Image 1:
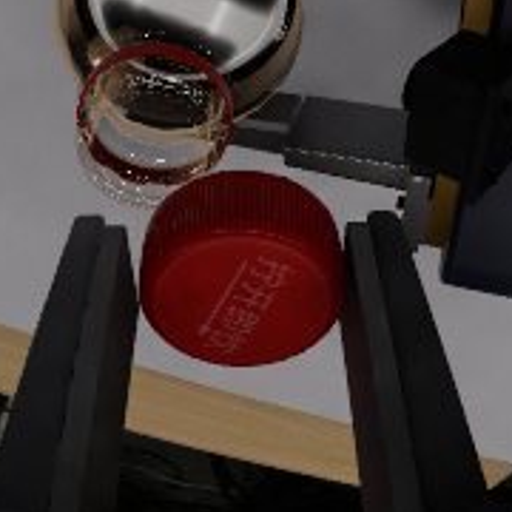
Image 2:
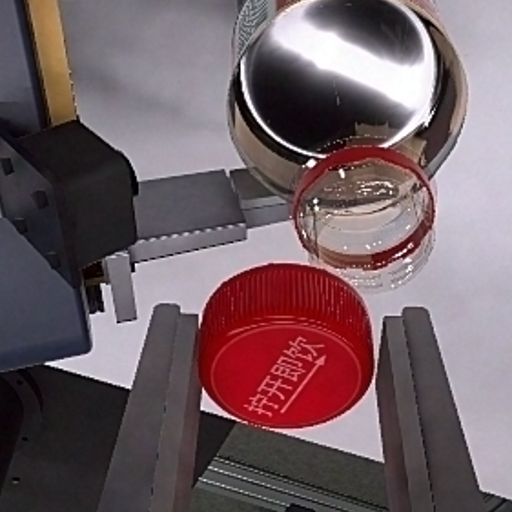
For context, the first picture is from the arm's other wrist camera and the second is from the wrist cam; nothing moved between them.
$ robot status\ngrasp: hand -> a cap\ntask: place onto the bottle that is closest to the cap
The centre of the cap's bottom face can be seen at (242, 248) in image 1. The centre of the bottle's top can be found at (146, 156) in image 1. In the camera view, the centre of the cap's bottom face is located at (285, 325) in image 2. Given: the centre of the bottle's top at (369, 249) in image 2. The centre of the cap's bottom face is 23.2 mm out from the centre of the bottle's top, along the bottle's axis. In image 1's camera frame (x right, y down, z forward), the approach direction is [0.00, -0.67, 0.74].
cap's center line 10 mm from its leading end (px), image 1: (241, 294)
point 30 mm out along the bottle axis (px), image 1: (121, 272)
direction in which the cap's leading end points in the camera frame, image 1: [-0.01, -0.67, 0.75]
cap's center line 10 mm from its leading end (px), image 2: (285, 367)
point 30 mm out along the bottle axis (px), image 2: (387, 357)
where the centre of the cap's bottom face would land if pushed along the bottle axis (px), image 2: (283, 244)
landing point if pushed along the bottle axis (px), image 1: (244, 161)
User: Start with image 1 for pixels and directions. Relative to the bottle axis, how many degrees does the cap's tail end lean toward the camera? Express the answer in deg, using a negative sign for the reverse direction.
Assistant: 1
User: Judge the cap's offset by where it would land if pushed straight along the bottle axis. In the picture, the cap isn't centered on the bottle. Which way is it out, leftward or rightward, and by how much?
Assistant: Rightward, 17.4 mm
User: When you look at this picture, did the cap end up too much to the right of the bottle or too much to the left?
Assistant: right
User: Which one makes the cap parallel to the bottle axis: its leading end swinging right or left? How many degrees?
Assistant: right, 1 deg
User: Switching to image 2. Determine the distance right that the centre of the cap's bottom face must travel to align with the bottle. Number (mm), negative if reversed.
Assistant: 17.1
